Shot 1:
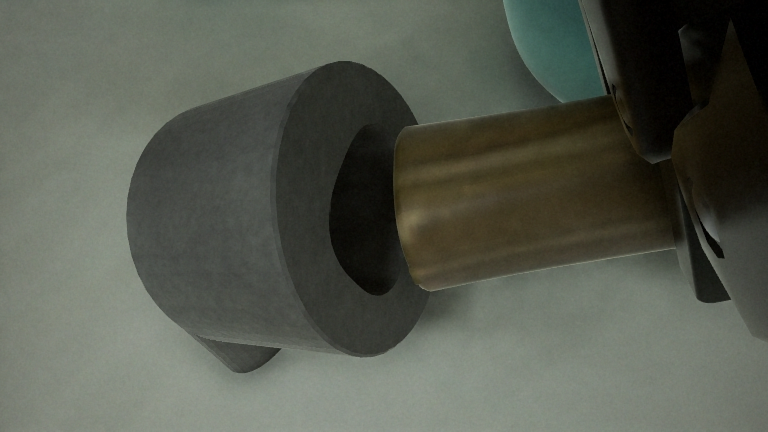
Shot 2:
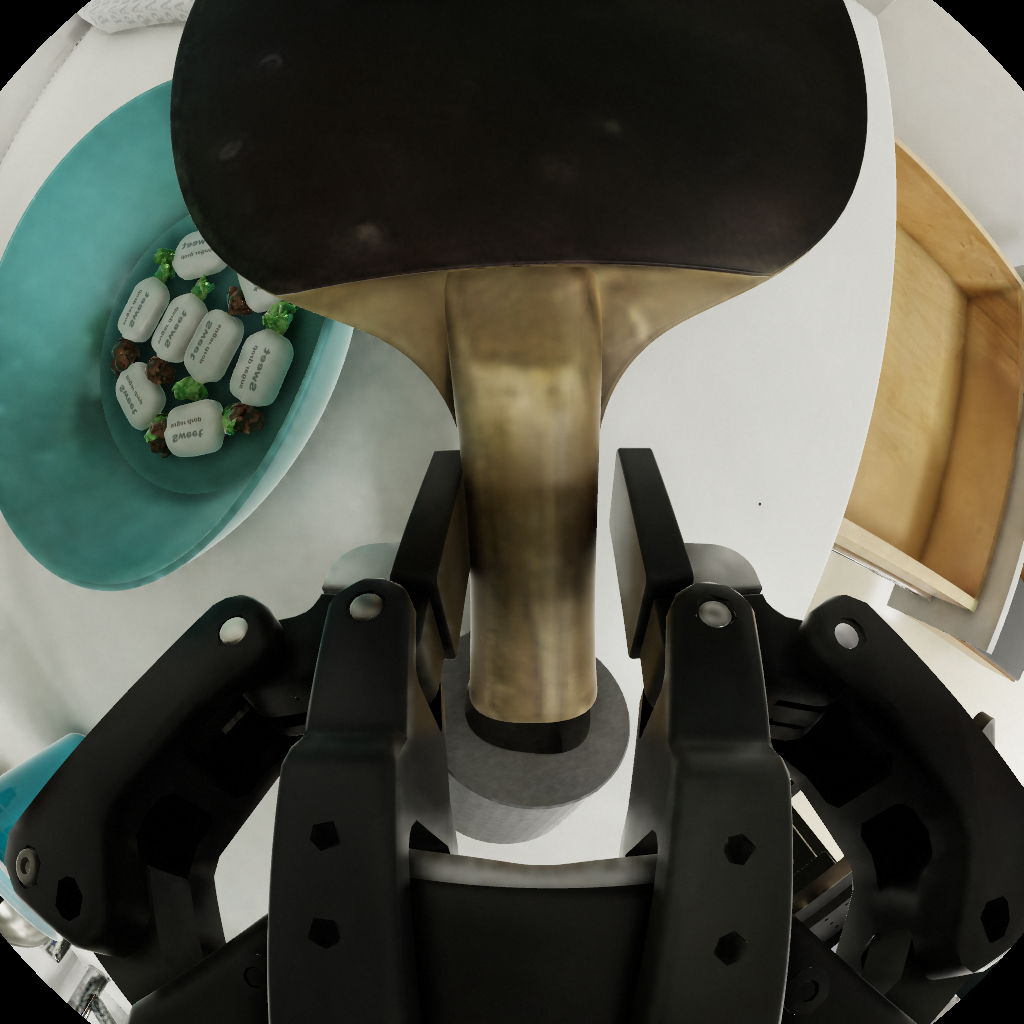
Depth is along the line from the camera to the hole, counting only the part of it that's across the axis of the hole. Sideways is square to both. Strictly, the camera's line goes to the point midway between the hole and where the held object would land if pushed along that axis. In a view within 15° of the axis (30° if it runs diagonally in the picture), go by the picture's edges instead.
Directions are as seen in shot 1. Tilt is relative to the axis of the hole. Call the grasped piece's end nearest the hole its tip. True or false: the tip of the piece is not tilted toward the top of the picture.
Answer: True
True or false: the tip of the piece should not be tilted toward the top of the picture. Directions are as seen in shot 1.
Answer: False
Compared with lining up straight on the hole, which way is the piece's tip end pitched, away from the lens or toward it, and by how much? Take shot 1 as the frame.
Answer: Toward the lens, 17.6°
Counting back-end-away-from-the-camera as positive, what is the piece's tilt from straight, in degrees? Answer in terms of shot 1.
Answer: 17.6 degrees
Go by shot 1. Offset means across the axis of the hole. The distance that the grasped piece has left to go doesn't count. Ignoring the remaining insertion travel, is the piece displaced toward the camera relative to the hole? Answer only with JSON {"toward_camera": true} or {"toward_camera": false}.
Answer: {"toward_camera": false}
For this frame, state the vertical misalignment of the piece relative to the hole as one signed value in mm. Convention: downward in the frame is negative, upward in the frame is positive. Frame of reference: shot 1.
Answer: -0.8 mm
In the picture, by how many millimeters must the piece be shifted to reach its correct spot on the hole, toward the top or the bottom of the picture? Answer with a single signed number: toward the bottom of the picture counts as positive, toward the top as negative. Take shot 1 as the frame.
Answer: -0.8 mm
